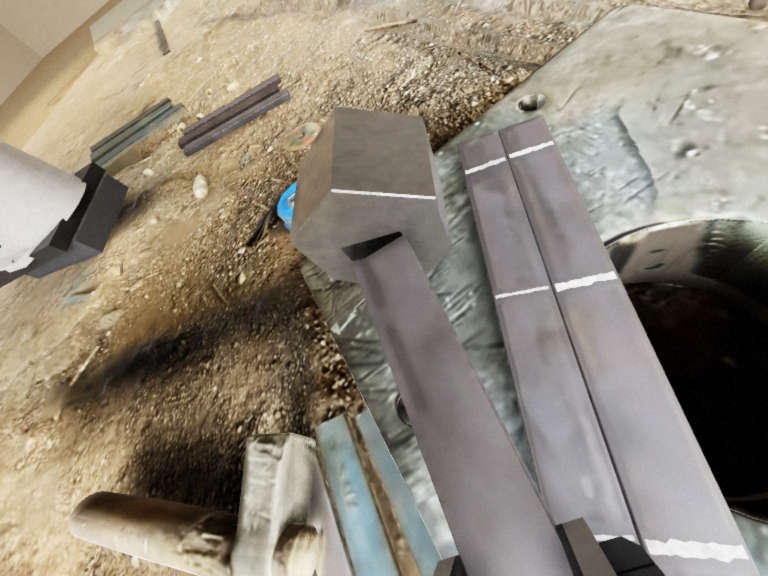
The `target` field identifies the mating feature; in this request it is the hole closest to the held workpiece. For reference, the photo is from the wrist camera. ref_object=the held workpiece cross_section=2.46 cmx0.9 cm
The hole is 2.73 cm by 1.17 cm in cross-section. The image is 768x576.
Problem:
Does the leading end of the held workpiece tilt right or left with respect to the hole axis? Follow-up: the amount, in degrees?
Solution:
17.0 degrees left
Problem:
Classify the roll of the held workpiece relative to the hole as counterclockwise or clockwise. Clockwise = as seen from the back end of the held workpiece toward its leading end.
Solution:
counterclockwise
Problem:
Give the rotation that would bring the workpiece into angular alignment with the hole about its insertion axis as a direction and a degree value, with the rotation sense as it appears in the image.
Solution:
clockwise 3.6 deg
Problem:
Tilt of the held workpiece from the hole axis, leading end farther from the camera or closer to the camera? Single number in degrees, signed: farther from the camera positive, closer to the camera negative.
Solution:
4.7
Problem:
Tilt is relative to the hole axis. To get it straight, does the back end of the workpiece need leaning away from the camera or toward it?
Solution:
Away from the camera
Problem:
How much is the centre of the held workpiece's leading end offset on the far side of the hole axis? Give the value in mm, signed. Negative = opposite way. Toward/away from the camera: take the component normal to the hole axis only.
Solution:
0
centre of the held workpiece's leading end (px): [381, 254]
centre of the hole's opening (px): [374, 247]
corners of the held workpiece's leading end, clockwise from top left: [352, 265], [402, 234], [410, 244], [362, 273]
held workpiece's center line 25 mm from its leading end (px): [403, 304]
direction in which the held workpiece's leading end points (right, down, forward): [-0.34, -0.81, 0.49]
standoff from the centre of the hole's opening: 4 mm
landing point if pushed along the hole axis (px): [381, 246]
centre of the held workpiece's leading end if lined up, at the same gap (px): [375, 255]
